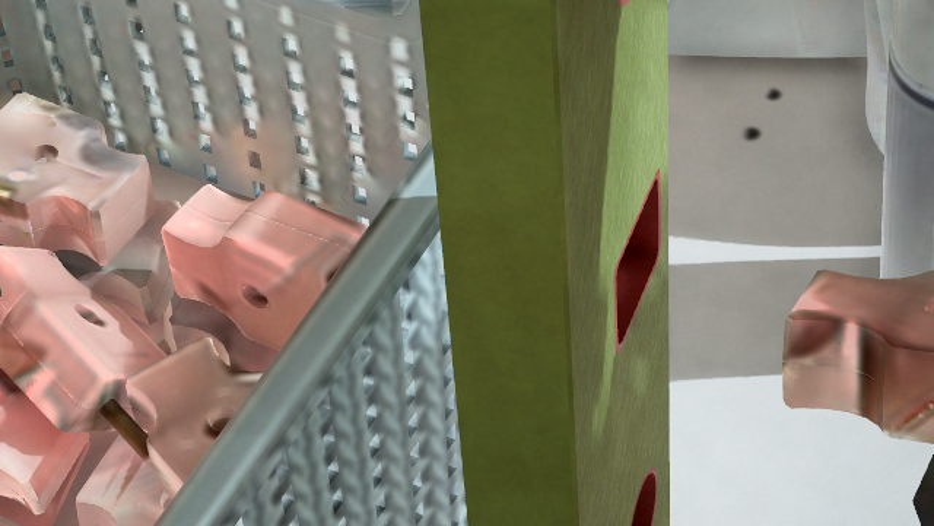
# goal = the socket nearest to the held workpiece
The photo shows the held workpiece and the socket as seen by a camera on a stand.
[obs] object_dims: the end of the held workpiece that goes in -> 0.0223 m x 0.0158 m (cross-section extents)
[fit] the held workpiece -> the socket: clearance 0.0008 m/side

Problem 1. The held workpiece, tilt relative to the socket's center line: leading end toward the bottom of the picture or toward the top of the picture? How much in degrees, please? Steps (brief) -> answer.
Leading end at (797, 336)
20 mm back along its center line: (929, 349)
If it were straight, that would be at (928, 361)
The difference has a component of 12.5 px toward the top of the picture
At about 6.67 px/mm, that's 12.5 / 6.67 = 1.9 mm
Its tail end leans asin(1.9 / 20) = 5° that way, so its leading end points toward the bottom of the picture
So: Down, 5°
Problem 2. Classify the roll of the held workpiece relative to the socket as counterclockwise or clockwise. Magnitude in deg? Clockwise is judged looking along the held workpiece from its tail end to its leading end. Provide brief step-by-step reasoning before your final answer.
Across its leading end, its midline runs from (797, 291) to (798, 381)
Matched to the socket, that would run from (793, 300) to (802, 372)
So it's rolled about 20° clockwise
So: Clockwise, 20°
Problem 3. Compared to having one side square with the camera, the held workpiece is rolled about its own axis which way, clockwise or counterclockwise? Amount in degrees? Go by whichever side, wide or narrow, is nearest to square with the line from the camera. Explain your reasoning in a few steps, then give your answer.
Across its leading end, its midline runs from (797, 291) to (798, 381)
Square to the camera, that would run from (802, 287) to (793, 386)
So it's rolled about 24° counterclockwise
So: Counterclockwise, 24°
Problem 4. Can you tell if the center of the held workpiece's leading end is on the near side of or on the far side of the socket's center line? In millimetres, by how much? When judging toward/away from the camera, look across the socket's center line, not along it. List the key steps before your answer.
Leading end at (797, 336), socket at (638, 262)
Gap along the axis ≈ 27.7 mm
Pushed straight in, it lands at (623, 303)
Its miss has a component of 6.6 px to the near side
Scale that way ≈ 1.36 px/mm
Offset = 6.6 / 1.36 = 4.9 mm
So: Near side, 4.9 mm
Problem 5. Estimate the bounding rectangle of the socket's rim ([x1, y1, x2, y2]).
[615, 173, 658, 352]
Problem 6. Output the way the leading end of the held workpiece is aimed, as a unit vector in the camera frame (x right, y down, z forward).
[-0.93, -0.08, 0.36]
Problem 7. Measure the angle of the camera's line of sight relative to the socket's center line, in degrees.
78°
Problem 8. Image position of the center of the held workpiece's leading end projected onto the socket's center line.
(810, 293)
